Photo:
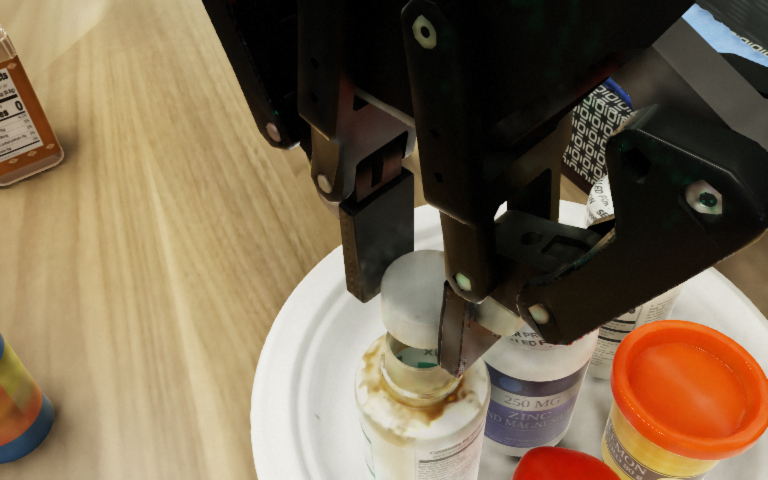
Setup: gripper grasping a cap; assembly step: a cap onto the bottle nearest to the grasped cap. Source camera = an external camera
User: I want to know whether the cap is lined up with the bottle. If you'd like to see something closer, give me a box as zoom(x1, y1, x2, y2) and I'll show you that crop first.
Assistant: zoom(340, 210, 520, 390)
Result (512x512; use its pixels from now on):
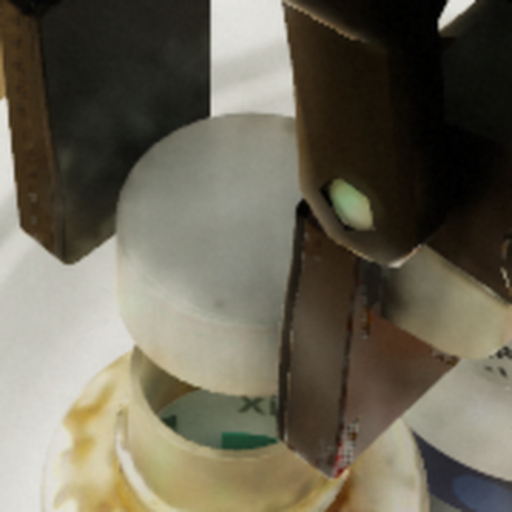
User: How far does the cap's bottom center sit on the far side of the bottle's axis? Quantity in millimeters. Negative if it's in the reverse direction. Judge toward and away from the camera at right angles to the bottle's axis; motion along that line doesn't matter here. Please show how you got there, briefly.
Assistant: Bottom at (251, 284), bottle at (233, 369)
Gap along the axis ≈ 9.7 mm
Pushed straight on, it lands at (249, 342)
Its miss has a component of 27.4 px further from the camera
Scale that way ≈ 8.04 px/mm
Offset = 27.4 / 8.04 = 3.4 mm
Answer: +3.4
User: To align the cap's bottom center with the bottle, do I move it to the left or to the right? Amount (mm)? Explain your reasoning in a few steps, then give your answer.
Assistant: Bottom at (251, 284), bottle at (233, 369)
Gap along the axis ≈ 9.7 mm
Pushed straight on, it lands at (249, 342)
Its miss has a component of 15.3 px to the right
Scale that way ≈ 9.84 px/mm
Offset = 15.3 / 9.84 = 1.6 mm
Answer: Left, 1.6 mm
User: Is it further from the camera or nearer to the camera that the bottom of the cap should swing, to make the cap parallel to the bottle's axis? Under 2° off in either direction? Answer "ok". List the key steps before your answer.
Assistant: If it were straight, the cap would be seen about 38° from end-on
It's seen about 37° from end-on
Its upper end leans 38 - 37 = 1° nearer to the camera, so its bottom points further from the camera
Answer: ok
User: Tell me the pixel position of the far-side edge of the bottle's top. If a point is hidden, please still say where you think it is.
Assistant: (235, 284)
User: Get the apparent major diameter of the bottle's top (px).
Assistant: 211 px
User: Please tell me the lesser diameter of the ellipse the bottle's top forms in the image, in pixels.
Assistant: 174 px
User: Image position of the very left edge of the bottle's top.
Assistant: (127, 365)
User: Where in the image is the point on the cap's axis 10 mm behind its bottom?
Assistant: (253, 220)
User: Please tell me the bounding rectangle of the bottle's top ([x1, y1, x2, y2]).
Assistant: [129, 286, 339, 460]
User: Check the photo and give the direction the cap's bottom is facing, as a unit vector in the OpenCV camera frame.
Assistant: [0.03, 0.68, 0.73]
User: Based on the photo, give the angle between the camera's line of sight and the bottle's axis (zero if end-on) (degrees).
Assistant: 35°
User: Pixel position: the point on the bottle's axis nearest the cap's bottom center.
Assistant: (234, 311)
